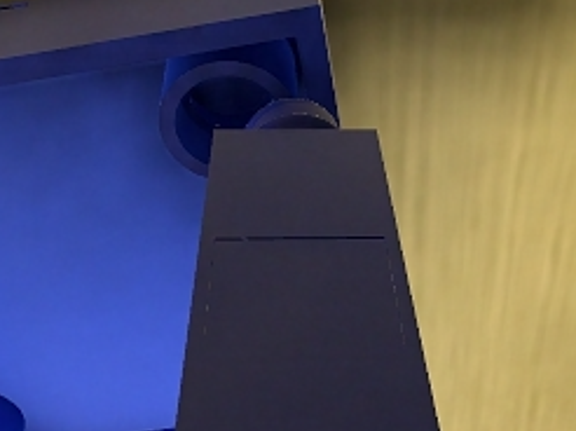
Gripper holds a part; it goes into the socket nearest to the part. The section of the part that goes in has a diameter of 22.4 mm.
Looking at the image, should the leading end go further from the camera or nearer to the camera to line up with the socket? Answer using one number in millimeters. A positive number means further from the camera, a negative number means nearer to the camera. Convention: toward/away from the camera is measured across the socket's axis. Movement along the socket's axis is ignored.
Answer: 4.2
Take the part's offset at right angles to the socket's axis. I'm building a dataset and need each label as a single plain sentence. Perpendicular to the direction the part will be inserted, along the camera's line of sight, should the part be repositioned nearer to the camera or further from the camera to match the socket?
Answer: It should be repositioned further from the camera.
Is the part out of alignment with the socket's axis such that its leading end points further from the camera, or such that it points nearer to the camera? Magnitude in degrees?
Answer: further, 7°
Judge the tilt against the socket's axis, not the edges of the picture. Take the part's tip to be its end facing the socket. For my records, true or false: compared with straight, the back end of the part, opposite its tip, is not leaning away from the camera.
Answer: True
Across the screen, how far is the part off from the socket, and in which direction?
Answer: 13.8 mm to the right
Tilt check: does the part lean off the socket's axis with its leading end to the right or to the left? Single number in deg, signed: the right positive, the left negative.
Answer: 1
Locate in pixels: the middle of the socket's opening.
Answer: [229, 124]
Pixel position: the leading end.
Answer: [293, 140]
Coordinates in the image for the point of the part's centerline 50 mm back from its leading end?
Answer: [297, 274]
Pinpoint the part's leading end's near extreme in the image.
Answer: [293, 95]
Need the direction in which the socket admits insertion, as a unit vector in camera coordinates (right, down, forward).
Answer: [-0.06, -0.64, 0.76]
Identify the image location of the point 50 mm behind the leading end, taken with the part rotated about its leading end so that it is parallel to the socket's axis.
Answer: [302, 300]
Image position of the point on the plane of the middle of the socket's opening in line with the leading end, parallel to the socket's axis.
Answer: [291, 108]
